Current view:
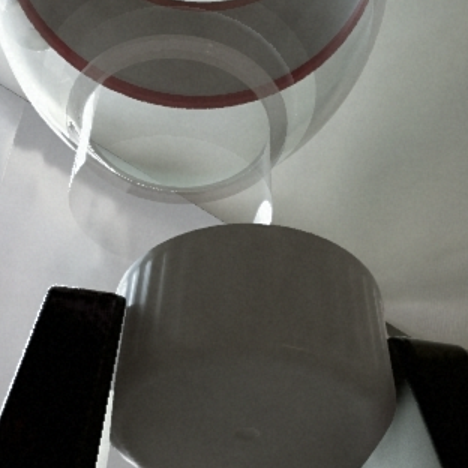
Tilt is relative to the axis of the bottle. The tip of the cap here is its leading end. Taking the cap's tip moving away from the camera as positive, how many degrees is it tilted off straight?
6.8°
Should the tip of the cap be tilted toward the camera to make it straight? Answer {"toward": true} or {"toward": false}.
{"toward": true}
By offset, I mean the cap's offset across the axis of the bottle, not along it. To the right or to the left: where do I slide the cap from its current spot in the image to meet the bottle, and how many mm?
To the left, 8.7 mm
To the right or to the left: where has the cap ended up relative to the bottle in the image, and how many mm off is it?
To the right, 8.7 mm
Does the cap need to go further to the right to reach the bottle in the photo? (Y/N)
N
